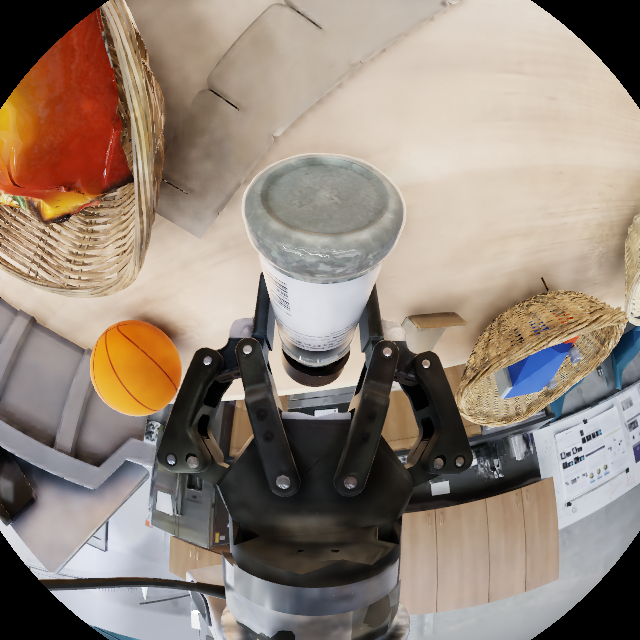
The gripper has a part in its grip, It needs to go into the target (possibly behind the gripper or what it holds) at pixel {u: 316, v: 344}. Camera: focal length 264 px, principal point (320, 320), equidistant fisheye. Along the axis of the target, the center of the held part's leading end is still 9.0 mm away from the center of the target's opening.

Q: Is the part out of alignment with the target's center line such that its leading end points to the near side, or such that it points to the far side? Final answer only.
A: Far side
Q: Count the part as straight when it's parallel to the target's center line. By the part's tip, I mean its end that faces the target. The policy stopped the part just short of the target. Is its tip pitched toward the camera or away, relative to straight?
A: Its tip is pitched away from the camera.
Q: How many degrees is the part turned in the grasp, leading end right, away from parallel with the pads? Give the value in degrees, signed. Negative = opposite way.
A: 0
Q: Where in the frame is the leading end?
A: (315, 337)
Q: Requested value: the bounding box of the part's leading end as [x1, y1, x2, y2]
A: [285, 310, 345, 367]
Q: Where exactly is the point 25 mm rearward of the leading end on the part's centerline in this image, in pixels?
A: (316, 323)
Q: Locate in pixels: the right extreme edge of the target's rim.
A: (345, 352)
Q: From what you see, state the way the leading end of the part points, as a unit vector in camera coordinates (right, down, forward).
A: [-0.04, 0.41, 0.91]
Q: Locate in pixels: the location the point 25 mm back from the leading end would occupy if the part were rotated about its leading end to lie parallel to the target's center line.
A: (321, 315)
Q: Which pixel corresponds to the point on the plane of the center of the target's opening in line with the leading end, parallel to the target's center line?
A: (313, 344)
